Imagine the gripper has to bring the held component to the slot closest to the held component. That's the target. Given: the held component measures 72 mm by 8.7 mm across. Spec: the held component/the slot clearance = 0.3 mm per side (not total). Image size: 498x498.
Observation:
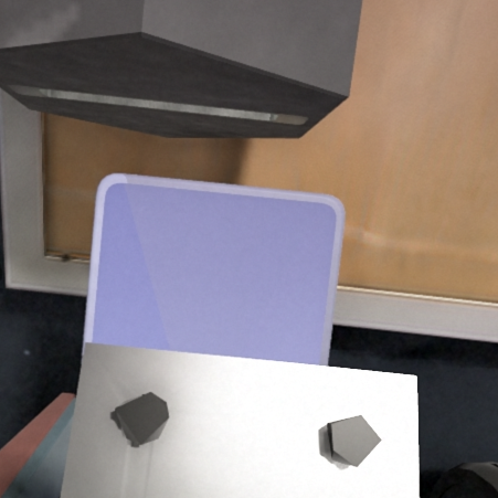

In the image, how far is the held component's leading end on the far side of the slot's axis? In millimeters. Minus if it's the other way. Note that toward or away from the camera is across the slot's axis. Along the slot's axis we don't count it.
-12

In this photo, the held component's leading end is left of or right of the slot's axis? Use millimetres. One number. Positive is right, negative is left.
21

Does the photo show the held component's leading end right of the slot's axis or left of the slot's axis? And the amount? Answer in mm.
21 mm right

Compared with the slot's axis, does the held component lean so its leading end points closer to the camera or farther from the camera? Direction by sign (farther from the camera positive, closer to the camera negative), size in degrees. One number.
3

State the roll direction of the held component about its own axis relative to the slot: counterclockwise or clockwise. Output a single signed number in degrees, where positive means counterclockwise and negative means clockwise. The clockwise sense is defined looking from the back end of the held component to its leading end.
1

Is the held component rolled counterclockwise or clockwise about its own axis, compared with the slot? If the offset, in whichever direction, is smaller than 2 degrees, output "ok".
ok
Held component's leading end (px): [222, 185]
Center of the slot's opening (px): [159, 105]
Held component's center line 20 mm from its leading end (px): [215, 253]
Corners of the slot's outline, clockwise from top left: [37, 88], [279, 114], [274, 121], [46, 96]
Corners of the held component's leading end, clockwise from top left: [104, 170], [341, 194], [333, 198], [109, 175]
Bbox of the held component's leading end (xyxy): [104, 170, 341, 198]
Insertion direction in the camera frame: [0.10, -0.99, -0.13]
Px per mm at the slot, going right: 3.3
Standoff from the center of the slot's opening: 23 mm
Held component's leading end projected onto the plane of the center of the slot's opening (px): [231, 104]
